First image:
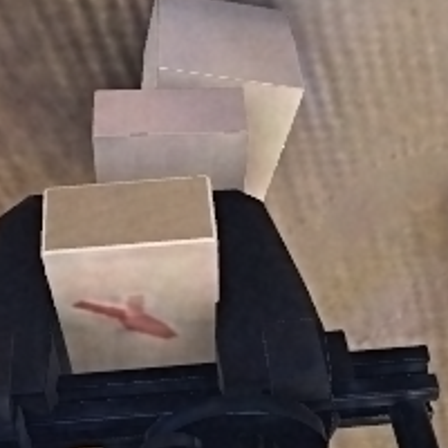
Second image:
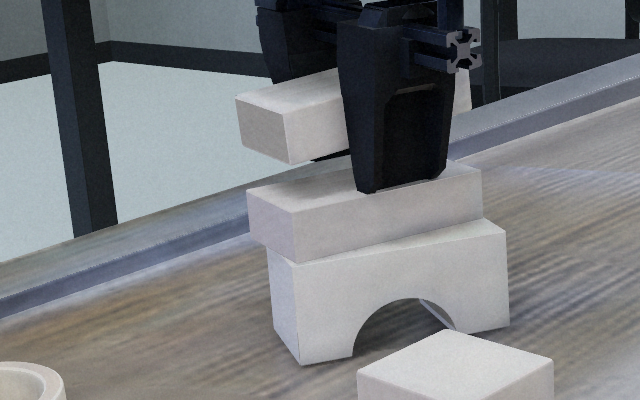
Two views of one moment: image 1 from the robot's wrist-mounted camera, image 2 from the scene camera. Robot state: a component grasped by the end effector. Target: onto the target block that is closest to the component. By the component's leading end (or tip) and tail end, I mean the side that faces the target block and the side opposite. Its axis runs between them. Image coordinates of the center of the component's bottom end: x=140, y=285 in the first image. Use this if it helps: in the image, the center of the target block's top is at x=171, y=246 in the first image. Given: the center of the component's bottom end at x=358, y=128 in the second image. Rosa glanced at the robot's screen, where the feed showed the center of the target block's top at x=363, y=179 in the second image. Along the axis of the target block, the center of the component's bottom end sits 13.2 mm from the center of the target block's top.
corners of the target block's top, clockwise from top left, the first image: x=89, y=135, x=251, y=131, x=236, y=334, x=109, y=337
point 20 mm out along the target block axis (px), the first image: x=174, y=320
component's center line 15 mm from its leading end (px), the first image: x=143, y=349
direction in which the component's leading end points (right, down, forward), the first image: [-0.06, -0.78, 0.62]
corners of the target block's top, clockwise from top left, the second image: x=243, y=189, x=425, y=151, x=483, y=169, x=291, y=212
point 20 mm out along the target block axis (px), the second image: x=359, y=110
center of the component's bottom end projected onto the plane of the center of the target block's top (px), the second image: x=361, y=173
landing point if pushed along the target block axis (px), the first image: x=140, y=237
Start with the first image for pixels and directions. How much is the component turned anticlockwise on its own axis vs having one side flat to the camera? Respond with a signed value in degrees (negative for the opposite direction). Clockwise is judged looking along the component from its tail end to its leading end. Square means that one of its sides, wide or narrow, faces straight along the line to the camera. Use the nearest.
3
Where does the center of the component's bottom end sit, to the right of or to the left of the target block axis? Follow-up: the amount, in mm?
left, 6.5 mm
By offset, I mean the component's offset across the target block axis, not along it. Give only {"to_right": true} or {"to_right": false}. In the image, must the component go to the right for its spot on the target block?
{"to_right": true}
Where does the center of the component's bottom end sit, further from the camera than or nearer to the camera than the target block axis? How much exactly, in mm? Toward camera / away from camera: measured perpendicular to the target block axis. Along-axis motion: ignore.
nearer, 2.8 mm
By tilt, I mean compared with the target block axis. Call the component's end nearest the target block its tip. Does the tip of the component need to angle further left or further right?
Further right
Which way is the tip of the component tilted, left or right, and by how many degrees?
Left, 2 degrees
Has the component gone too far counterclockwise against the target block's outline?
Yes
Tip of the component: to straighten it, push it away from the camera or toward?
Away
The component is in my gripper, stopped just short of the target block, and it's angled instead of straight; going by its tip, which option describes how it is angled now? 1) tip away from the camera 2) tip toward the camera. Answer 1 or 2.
2
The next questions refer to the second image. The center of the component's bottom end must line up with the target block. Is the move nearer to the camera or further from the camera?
nearer
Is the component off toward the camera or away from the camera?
away from the camera
